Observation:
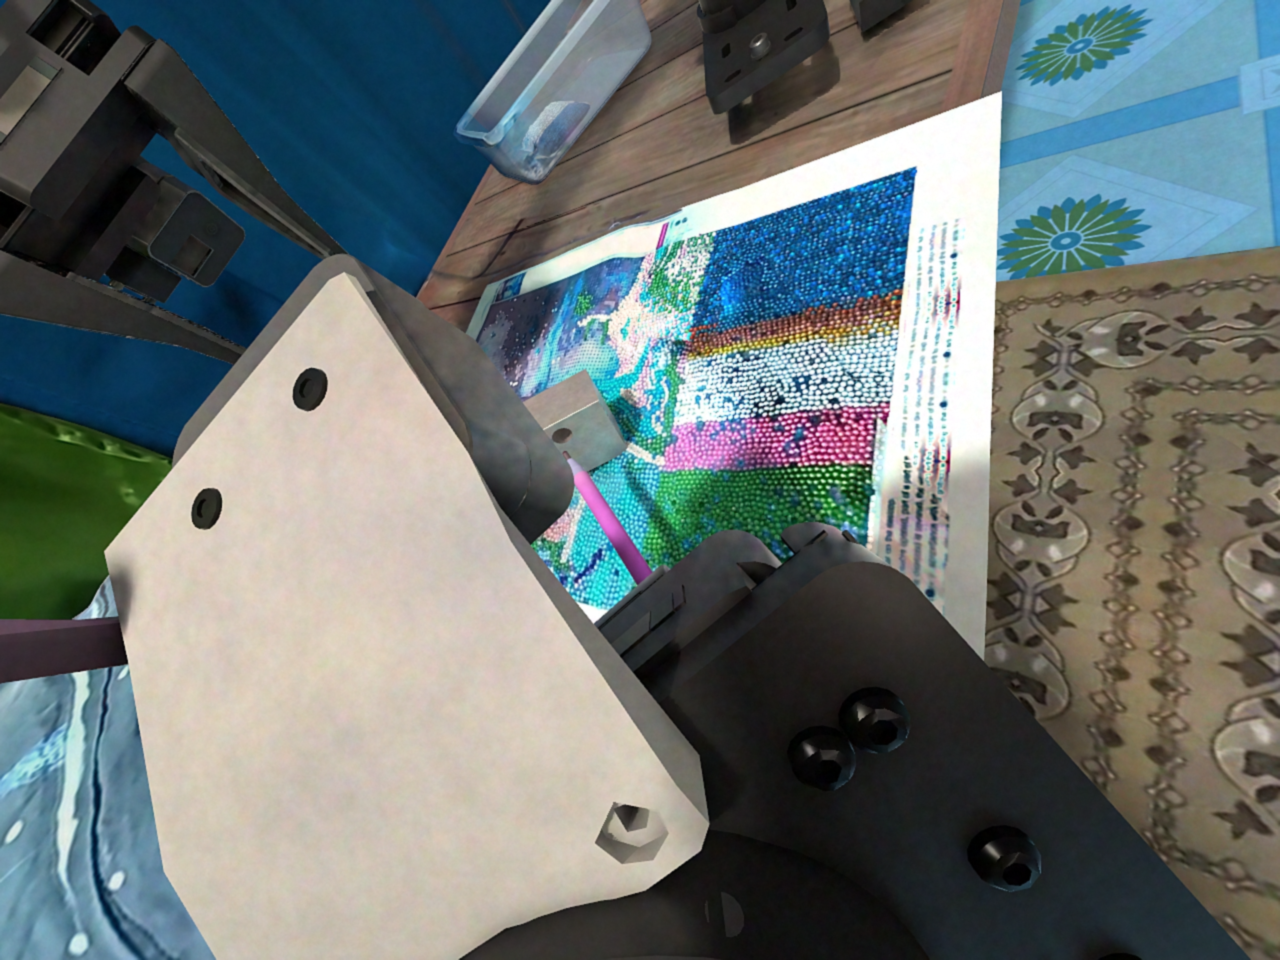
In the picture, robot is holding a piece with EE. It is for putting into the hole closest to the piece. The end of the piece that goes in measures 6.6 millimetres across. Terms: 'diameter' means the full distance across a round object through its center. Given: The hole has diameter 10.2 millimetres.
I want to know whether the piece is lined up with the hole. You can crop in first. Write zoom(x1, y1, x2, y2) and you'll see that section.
zoom(490, 420, 650, 580)
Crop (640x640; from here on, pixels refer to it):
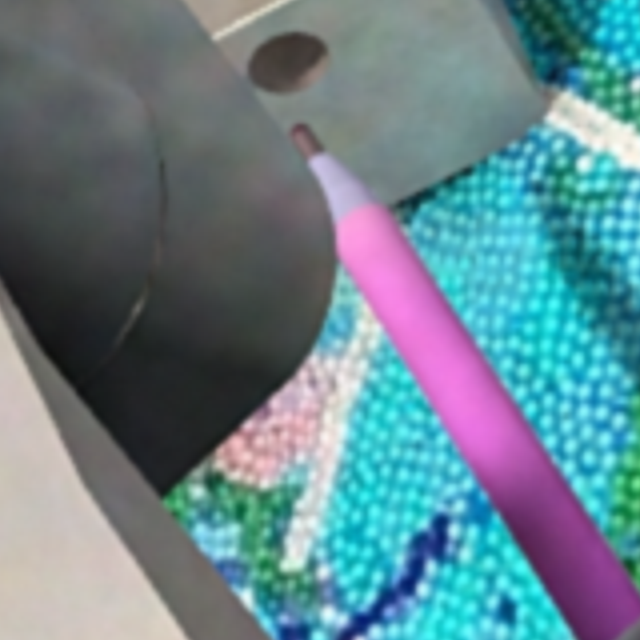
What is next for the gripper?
Swing the piece's tail end 11° left, pivoting on its leading end. Move the piece 1.3 mm right and 8.1 mm to the far side. Then slide it straight in.
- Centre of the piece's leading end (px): [298, 130]
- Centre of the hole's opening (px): [289, 63]
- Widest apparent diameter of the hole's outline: 84 px
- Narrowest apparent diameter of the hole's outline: 60 px
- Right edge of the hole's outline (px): [329, 51]
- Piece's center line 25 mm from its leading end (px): [395, 283]
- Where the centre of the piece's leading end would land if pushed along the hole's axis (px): [263, 19]
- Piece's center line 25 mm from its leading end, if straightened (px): [351, 300]
